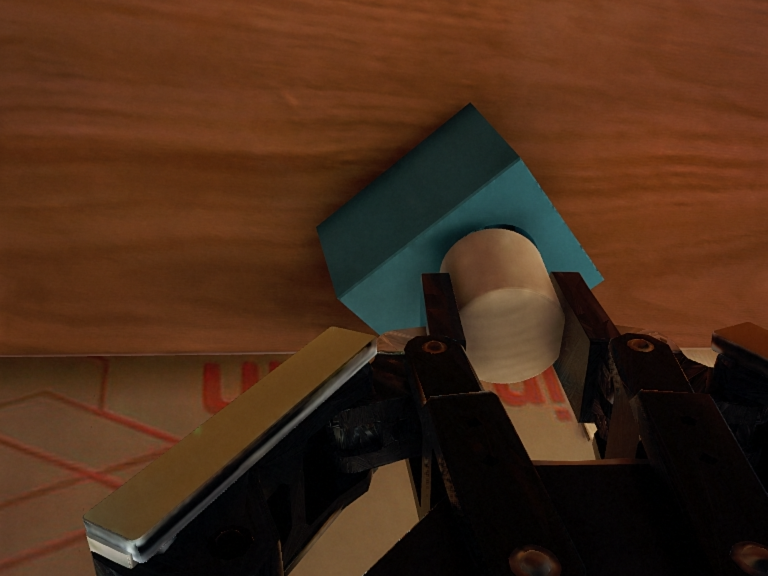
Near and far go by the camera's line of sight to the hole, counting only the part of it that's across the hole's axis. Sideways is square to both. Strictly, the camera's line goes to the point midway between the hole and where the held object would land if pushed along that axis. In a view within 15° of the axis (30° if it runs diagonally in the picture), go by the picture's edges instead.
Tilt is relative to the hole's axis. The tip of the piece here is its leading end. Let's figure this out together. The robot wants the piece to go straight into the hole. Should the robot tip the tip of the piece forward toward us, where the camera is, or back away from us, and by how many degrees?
Forward toward us, 11 degrees.
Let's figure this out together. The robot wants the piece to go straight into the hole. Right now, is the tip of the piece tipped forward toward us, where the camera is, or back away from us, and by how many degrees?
Back away from us, 11 degrees.
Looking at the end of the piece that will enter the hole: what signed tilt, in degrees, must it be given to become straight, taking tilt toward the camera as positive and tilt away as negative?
11°
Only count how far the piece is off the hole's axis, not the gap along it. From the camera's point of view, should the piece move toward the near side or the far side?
Toward the far side.
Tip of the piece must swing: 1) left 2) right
1
